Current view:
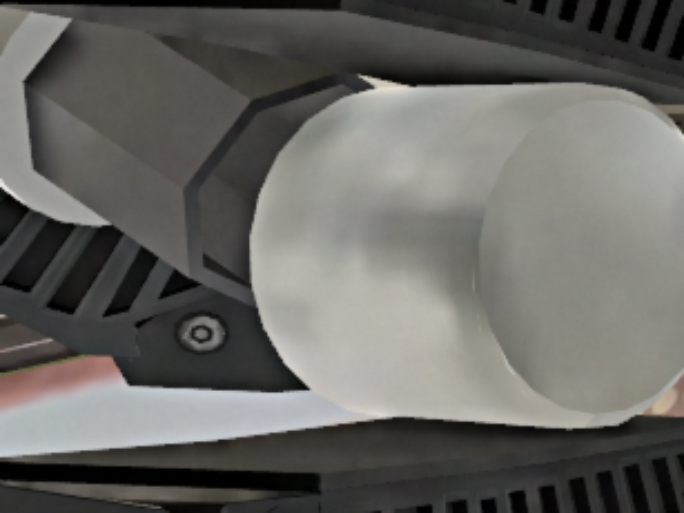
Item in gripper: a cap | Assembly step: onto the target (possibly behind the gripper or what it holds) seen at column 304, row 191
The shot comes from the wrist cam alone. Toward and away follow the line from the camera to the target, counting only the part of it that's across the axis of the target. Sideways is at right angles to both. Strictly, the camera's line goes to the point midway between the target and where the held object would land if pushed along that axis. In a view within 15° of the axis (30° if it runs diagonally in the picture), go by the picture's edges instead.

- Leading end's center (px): [400, 251]
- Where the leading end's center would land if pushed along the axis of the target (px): [304, 188]
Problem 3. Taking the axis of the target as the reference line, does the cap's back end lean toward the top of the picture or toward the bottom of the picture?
Up
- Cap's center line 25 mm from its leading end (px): [602, 256]
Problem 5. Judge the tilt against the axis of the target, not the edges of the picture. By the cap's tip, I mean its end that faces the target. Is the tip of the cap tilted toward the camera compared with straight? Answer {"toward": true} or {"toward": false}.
{"toward": false}
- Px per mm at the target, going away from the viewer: 7.9
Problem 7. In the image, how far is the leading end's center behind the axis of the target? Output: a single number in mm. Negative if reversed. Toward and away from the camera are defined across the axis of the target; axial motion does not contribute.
-0.2
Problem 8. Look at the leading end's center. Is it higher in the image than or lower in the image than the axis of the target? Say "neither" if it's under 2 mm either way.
neither
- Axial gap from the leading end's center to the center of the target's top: 13.4 mm
